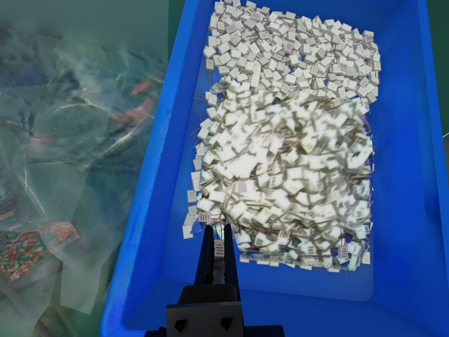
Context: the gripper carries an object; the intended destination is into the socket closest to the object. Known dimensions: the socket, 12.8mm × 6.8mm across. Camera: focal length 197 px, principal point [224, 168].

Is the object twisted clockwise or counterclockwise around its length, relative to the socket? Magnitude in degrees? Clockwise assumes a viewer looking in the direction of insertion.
Can't tell exactly from this view: somewhere between 46° clockwise and 4° clockwise. I'd look again from closer, or from another side.
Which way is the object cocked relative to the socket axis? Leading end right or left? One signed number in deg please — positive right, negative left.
0
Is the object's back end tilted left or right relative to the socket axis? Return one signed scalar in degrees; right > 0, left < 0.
0
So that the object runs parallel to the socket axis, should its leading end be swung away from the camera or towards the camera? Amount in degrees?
Towards, 3°
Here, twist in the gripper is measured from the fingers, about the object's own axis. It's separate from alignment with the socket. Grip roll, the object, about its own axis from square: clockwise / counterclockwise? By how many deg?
Hard to tell from this view: probably between 28° clockwise and 14° counterclockwise. A closer look or another angle would help.
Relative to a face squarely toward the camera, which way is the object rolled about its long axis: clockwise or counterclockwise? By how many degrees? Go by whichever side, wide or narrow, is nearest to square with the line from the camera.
Unclear from this view: somewhere between 29° clockwise and 13° counterclockwise. I'd look again from closer, or from another side.
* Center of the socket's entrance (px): [216, 260]
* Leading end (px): [220, 255]
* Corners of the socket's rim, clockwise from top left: [208, 259], [222, 257], [223, 260], [209, 262]
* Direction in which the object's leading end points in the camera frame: [0.06, 1.00, 0.07]
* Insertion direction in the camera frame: [0.07, 1.00, 0.03]
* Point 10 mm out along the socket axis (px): [215, 249]
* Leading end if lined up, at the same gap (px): [215, 256]
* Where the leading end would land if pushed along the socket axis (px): [220, 258]
